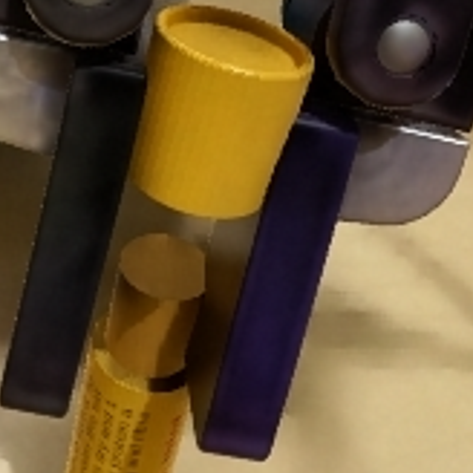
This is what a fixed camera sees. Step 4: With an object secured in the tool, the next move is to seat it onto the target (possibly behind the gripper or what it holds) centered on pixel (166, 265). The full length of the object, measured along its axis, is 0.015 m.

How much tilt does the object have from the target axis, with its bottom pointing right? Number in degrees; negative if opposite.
-3.2
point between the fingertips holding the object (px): (133, 377)
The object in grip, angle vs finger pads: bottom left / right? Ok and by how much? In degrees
0.3° left
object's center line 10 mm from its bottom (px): (220, 86)
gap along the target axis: 0.020 m
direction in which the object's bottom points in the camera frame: [-0.24, 0.89, 0.40]
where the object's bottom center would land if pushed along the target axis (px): (159, 316)
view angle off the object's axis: 59.4°
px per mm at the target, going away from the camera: 5.5
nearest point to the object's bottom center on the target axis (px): (198, 130)
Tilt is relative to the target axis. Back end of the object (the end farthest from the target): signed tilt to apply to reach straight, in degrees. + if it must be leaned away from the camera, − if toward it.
-3.3°
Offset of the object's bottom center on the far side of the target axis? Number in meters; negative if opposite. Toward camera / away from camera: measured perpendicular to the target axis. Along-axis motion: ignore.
-0.008
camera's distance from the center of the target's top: 9.6 cm
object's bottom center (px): (193, 173)
